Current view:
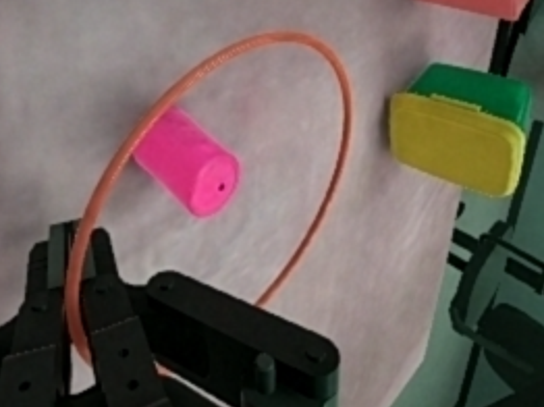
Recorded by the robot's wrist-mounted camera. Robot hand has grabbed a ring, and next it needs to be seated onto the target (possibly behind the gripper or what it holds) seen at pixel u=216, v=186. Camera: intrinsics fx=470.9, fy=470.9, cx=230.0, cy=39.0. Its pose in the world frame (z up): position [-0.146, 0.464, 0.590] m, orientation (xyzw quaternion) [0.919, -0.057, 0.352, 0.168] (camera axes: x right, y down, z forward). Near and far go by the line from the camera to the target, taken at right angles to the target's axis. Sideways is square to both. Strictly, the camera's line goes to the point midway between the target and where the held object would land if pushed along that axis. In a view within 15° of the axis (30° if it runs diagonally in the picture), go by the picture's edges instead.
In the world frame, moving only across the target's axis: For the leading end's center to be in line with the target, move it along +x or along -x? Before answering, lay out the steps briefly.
Move down in the image ≈ -0.1 mm, along [-0.77, -0.64, 0.00]
Move farther from the camera ≈ -8.1 mm, along [0.64, -0.77, 0.00]
x: -0.1 × -0.77 + -8.1 × 0.64 = -5.1 mm
Answer: -x

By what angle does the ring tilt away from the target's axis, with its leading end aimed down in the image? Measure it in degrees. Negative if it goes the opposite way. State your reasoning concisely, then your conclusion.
Leading end at (238, 203)
10 mm back along its center line: (256, 217)
If it were straight, that would be at (256, 217)
The difference has a component of 0.5 px down in the image
At about 2.7 px/mm, that's 0.5 / 2.7 = 0.2 mm
Its rear end leans asin(0.2 / 10) = 1° that way, so its leading end points up in the image
Answer: -1

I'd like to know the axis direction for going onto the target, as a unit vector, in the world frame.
[0.00, 0.00, -1.00]

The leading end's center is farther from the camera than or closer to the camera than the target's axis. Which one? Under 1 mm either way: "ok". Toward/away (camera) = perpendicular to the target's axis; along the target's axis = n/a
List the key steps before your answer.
Leading end at (238, 203), target at (216, 186)
Gap along the axis ≈ 7.9 mm
Pushed straight on, it lands at (225, 193)
Its miss has a component of 12.0 px farther from the camera
Scale that way ≈ 1.49 px/mm
Offset = 12.0 / 1.49 = 8.1 mm
Answer: farther

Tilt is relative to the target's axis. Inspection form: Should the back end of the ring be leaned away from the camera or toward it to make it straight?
The back end should be leaned 2° toward the camera.

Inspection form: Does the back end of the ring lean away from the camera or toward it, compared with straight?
The back end leans 2° away from the camera.
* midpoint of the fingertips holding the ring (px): (72, 253)
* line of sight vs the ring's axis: 59°
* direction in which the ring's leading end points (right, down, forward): [-0.68, -0.31, 0.67]
